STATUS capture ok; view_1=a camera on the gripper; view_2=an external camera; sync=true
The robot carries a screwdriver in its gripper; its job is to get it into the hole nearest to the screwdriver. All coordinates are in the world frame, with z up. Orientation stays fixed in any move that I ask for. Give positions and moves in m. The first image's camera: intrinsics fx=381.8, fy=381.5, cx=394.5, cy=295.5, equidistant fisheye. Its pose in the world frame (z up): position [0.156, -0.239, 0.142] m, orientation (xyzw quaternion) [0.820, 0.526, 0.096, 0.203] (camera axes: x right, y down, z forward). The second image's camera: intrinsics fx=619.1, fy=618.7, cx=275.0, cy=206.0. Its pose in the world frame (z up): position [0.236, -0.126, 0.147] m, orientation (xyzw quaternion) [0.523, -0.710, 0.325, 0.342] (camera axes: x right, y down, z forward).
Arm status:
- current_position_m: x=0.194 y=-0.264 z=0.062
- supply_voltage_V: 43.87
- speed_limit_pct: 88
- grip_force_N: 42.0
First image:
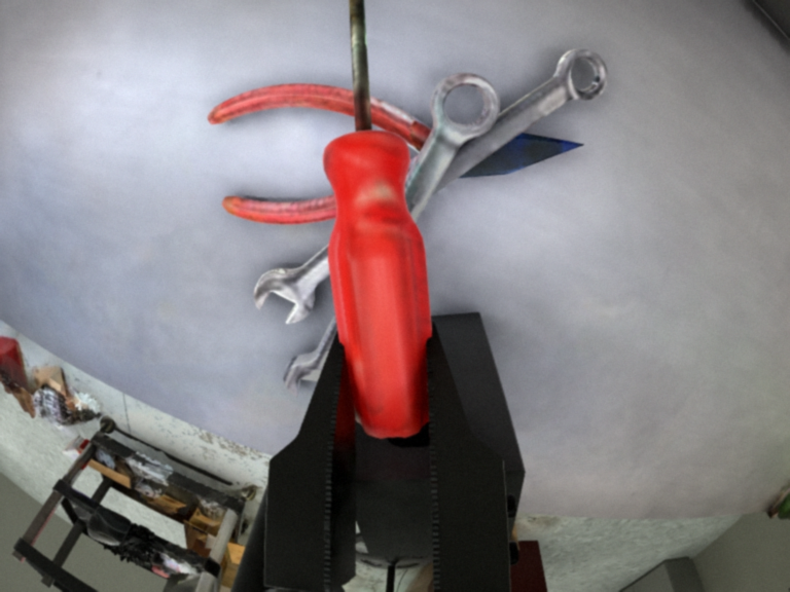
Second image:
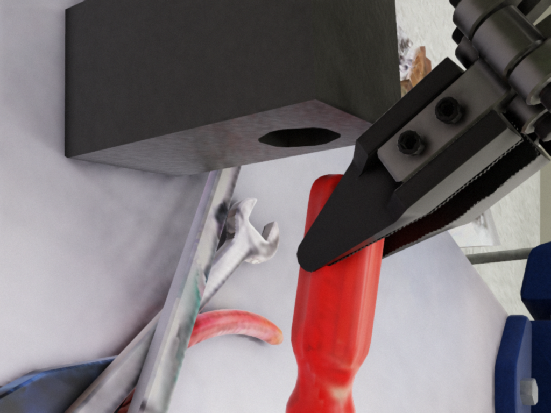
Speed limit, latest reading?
88%

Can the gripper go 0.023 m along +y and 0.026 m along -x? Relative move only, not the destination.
x=-0.026 y=0.023 z=0.000
